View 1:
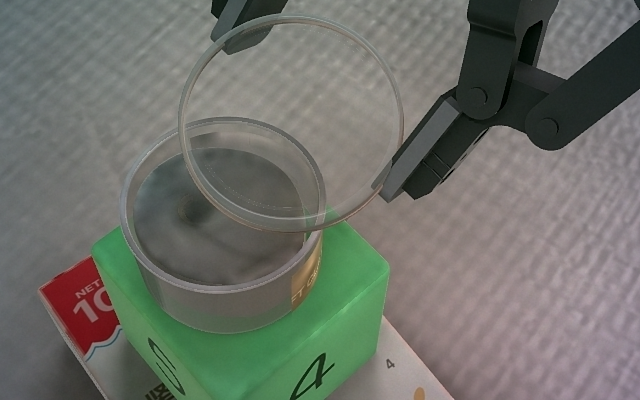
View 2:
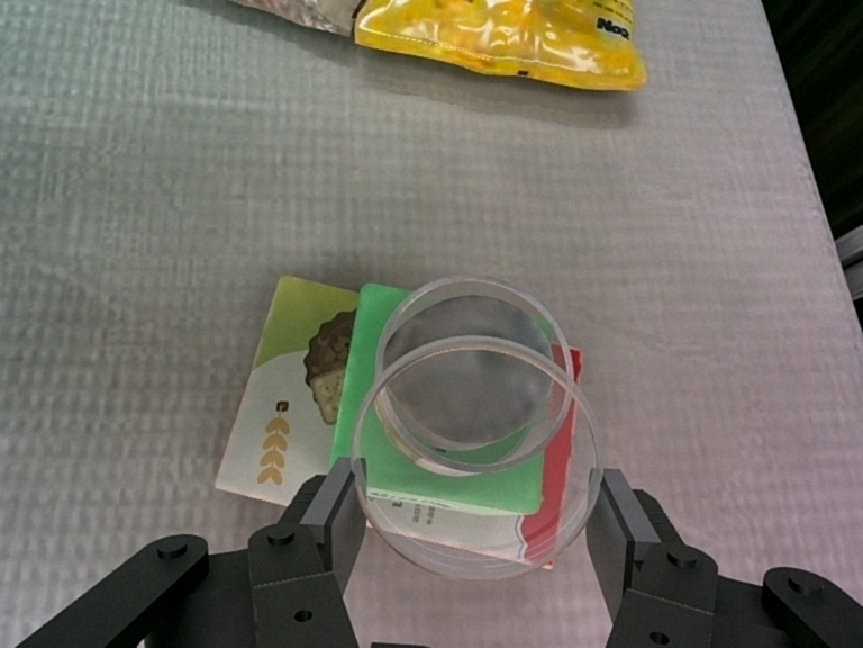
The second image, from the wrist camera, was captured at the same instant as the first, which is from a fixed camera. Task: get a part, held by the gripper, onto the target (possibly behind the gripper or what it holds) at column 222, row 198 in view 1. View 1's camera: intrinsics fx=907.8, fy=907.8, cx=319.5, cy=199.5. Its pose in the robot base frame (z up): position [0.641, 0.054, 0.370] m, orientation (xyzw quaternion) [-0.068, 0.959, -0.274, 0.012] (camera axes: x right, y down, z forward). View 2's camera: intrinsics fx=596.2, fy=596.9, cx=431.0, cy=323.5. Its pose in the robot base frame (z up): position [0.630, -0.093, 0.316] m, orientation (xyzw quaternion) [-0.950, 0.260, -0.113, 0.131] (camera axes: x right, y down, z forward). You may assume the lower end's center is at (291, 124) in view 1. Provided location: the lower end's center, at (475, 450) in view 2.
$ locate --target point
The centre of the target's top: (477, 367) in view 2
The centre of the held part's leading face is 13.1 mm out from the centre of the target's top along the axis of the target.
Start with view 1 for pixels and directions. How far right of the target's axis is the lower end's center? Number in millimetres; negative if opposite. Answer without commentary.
20.9
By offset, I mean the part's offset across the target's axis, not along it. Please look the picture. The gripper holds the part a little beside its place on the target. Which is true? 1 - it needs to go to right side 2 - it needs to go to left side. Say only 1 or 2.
2
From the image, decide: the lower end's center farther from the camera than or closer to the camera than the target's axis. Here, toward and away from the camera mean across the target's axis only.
Farther
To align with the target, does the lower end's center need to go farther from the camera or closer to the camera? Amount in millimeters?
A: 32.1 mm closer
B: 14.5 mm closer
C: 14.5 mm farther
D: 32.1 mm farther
B
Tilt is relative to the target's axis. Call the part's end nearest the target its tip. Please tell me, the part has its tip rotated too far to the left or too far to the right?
Too far to the right.
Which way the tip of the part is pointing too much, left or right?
It points too much to the right.
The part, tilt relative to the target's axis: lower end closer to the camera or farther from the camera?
Farther
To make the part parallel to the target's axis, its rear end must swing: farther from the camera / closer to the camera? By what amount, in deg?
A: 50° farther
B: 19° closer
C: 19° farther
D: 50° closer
C
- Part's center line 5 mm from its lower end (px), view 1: (290, 118)
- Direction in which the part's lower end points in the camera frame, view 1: [0.04, 0.22, 0.97]
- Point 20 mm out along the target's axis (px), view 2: (494, 349)
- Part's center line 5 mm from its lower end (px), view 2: (475, 442)
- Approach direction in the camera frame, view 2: [-0.15, 0.31, 0.94]
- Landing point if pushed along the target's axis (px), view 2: (464, 455)
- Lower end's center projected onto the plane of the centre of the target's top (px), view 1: (291, 150)
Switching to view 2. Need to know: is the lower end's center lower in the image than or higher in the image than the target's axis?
Lower
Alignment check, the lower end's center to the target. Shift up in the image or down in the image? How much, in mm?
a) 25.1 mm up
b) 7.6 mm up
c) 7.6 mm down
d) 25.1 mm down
a
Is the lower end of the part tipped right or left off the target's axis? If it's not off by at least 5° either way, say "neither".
Right
